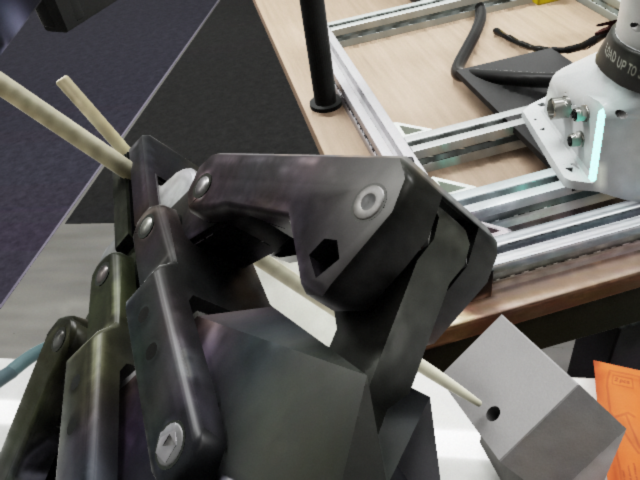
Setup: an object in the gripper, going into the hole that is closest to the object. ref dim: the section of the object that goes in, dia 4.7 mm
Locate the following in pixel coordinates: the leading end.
(479, 403)
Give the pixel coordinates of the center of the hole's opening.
(493, 413)
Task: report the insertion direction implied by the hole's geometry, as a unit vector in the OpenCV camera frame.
[0.70, 0.59, 0.40]
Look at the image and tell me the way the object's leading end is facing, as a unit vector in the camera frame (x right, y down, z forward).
[0.70, 0.52, 0.49]
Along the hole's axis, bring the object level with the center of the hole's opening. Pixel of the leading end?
(486, 409)
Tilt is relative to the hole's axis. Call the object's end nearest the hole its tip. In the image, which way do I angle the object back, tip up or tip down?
Tip down
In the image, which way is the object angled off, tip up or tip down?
Tip up
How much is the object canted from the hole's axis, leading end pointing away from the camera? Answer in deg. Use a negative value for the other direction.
+6
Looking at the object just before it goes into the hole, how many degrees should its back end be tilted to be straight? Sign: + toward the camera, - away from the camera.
-6°
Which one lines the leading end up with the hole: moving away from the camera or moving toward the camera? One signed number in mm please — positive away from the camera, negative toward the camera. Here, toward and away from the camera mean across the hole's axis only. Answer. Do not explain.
-3.9
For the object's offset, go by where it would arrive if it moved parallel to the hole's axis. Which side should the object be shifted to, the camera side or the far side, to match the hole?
The camera side, 3.9 mm.
